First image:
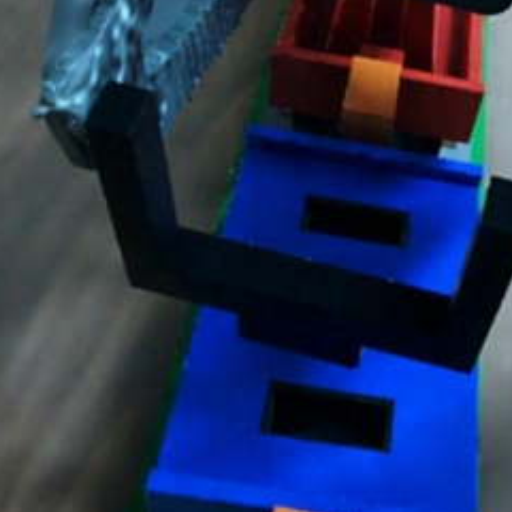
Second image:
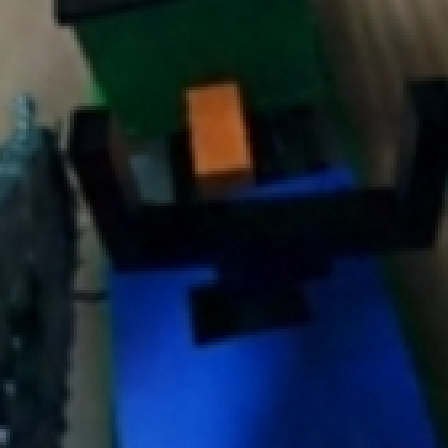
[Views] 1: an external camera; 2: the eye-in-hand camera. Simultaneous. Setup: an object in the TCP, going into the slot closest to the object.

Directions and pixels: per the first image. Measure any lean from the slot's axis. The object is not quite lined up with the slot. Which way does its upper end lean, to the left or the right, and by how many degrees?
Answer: To the left, 2°
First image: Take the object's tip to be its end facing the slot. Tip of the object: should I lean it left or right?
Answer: Left.
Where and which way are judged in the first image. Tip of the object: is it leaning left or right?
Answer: Right.
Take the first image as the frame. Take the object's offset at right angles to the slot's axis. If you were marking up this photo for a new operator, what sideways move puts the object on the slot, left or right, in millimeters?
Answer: Right, 6 mm
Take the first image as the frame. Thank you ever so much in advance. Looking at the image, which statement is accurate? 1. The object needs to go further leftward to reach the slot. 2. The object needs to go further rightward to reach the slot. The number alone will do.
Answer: 2
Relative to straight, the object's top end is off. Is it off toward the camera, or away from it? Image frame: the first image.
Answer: toward
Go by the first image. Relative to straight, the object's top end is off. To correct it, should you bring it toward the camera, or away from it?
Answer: away
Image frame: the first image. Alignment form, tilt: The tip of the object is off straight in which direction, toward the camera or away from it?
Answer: The tip is off straight by 8° away from the camera.
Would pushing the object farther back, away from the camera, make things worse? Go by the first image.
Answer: Yes
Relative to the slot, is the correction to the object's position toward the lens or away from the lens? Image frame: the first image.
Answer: Toward the lens
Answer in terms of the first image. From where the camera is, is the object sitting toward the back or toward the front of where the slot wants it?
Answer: back
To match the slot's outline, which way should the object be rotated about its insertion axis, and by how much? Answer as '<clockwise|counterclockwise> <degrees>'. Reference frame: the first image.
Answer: counterclockwise 8
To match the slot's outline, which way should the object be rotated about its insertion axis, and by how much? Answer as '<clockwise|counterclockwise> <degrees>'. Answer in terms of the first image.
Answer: counterclockwise 8
